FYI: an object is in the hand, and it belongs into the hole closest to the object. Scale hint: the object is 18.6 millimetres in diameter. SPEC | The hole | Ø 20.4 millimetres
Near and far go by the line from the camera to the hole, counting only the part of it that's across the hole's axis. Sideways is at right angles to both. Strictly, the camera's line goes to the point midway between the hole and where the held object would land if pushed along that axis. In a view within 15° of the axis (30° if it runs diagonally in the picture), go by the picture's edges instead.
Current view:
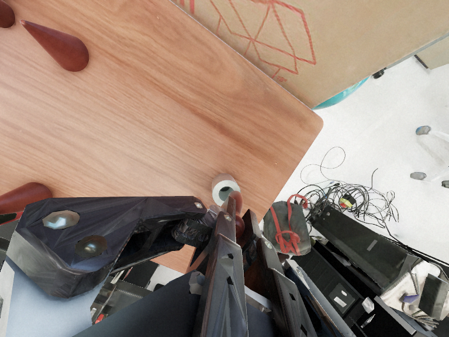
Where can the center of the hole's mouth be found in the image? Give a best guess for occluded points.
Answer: (226, 194)
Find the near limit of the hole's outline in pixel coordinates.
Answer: (223, 186)
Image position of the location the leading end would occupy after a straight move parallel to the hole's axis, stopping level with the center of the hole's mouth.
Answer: (234, 196)
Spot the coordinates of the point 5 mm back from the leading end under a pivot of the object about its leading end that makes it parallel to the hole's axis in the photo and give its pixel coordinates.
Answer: (235, 198)
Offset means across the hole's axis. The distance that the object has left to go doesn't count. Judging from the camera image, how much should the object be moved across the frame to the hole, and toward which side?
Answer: 8.5 mm toward the left
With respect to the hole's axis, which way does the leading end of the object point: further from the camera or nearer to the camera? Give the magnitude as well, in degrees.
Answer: Hard to tell from this view: probably between 28 deg nearer and 15 deg further. A closer look or another angle would help.
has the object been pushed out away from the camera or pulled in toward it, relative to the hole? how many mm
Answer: pushed out away from the camera, 6.5 mm
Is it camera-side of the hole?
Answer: No.
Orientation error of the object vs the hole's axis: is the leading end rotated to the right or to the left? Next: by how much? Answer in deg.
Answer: Can't tell exactly from this view: probably between 19 deg left and 24 deg right. I'd look again from closer, or from another side.
